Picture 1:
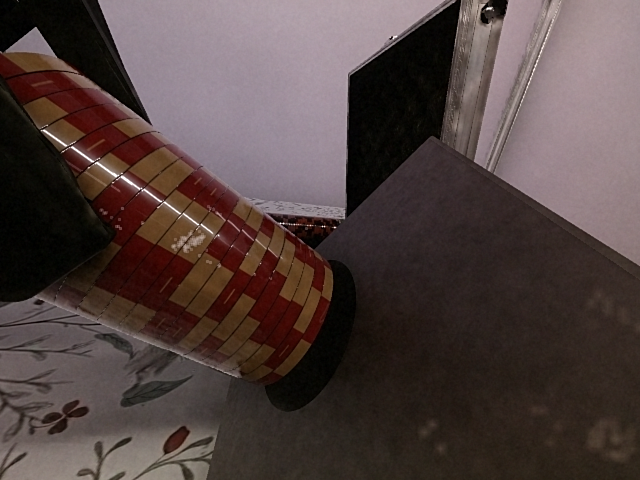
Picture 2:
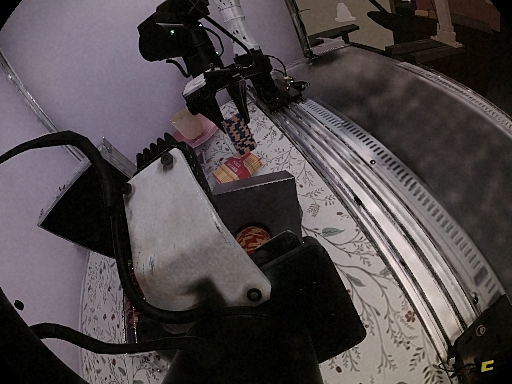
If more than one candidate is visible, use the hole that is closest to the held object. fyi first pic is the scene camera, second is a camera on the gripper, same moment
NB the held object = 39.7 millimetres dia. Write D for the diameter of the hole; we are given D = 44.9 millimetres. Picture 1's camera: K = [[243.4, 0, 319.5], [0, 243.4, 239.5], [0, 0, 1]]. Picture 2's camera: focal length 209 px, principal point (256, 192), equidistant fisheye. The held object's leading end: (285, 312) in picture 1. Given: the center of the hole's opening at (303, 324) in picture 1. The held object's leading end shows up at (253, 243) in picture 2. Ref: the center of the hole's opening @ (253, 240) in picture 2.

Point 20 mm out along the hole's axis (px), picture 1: (246, 298)
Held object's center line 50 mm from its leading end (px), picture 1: (105, 207)
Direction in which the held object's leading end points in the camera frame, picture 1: [0.71, 0.57, 0.41]
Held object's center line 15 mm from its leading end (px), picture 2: (253, 249)
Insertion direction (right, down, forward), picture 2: [-0.10, -0.27, 0.96]
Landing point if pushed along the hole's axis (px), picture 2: (252, 240)
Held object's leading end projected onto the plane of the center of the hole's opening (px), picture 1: (305, 321)
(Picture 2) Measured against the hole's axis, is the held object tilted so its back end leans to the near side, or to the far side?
Near side
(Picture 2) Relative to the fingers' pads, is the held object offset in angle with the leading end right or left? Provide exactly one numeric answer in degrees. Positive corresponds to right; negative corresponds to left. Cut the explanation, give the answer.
0
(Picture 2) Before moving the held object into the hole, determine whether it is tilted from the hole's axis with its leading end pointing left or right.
Right
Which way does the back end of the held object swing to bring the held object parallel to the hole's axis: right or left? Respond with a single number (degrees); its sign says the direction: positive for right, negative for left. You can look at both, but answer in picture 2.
2
